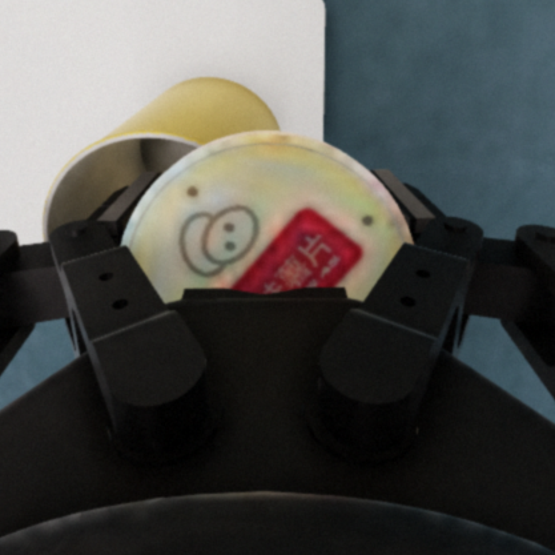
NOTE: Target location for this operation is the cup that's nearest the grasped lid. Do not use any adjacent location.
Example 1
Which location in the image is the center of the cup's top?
(159, 246)
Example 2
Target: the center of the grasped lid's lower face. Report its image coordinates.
(267, 269)
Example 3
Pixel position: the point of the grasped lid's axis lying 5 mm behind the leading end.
(267, 277)
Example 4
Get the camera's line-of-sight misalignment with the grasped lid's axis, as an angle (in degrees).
22 degrees
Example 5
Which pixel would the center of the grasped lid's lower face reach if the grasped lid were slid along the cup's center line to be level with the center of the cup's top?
(269, 247)
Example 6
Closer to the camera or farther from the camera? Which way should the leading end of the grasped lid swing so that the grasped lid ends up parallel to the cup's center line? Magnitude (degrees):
Closer, 13 degrees
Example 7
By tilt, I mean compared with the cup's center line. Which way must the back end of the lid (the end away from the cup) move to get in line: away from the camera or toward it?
Away from the camera
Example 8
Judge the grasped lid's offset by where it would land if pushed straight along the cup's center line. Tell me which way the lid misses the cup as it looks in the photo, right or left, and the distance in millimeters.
Right, 29.2 millimeters
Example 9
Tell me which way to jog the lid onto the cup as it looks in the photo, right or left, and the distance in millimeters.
Left, 29.2 millimeters
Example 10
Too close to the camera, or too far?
Too close.
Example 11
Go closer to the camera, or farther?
Farther.
